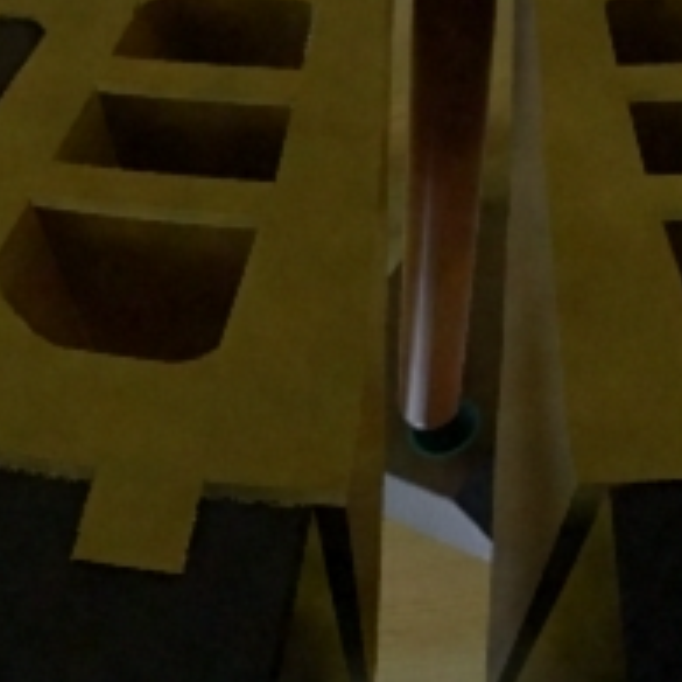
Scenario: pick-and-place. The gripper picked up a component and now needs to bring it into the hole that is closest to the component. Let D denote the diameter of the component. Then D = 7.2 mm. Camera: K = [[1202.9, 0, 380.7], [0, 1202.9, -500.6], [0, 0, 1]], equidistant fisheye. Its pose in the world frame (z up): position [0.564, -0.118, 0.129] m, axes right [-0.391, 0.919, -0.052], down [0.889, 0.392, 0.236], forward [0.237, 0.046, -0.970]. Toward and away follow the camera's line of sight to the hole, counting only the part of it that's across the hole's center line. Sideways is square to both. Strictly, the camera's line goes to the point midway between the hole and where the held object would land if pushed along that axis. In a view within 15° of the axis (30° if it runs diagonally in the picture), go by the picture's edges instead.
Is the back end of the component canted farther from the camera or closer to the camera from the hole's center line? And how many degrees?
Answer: closer, 20°
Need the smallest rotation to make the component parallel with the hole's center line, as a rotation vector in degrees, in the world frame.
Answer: [5, -5, 25]
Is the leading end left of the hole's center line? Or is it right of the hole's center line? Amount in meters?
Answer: 0.000 m
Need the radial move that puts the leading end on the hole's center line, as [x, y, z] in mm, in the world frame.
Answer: [-0.2, 0.1, -0.1]
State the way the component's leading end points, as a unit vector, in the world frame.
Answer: [0.92, 0.38, -0.12]
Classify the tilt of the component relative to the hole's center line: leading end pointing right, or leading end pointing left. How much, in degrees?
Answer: left, 17°
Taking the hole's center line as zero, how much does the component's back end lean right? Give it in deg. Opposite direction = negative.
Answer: 17
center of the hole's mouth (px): (444, 426)
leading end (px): (427, 410)
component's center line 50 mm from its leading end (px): (443, 183)
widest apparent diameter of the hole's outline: 66 px
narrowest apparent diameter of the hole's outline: 49 px
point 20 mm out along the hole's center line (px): (376, 346)
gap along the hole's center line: 0.005 m
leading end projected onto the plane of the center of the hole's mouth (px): (442, 427)
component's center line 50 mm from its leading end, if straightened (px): (230, 159)
